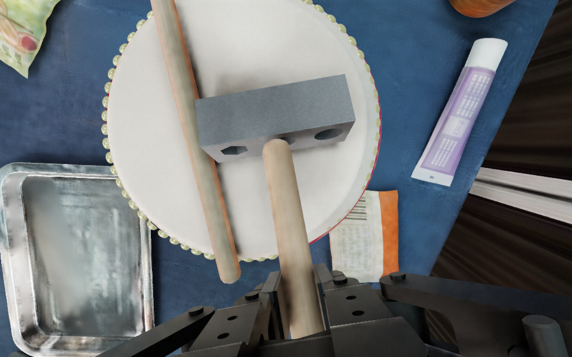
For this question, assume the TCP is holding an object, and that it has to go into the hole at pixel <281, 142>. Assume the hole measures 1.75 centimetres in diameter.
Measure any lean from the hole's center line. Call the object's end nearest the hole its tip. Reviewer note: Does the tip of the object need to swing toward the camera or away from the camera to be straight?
The tip needs to swing 5.2° toward the camera.
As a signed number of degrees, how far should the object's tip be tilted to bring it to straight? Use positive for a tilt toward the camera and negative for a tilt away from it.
+5.2°
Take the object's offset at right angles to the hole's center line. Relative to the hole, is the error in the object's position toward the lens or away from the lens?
Toward the lens
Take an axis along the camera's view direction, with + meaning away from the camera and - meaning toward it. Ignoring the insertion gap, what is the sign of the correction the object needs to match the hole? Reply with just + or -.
+
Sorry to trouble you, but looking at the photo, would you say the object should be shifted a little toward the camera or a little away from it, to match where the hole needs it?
away
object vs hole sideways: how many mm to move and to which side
3.7 mm, right
